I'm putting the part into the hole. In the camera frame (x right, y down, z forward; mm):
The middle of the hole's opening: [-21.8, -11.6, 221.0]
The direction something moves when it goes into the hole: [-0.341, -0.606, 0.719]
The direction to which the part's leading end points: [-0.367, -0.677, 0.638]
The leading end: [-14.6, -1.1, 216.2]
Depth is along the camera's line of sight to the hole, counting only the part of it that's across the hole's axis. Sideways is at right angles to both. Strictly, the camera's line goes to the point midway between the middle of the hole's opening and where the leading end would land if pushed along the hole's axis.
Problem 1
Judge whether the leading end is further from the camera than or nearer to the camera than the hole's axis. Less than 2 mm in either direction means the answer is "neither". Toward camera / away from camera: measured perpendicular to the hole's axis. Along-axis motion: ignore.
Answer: further
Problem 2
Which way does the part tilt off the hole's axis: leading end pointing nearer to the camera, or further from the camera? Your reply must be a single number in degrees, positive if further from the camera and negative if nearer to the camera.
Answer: -6
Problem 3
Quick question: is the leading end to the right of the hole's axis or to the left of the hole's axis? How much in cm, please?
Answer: right, 0.17 cm
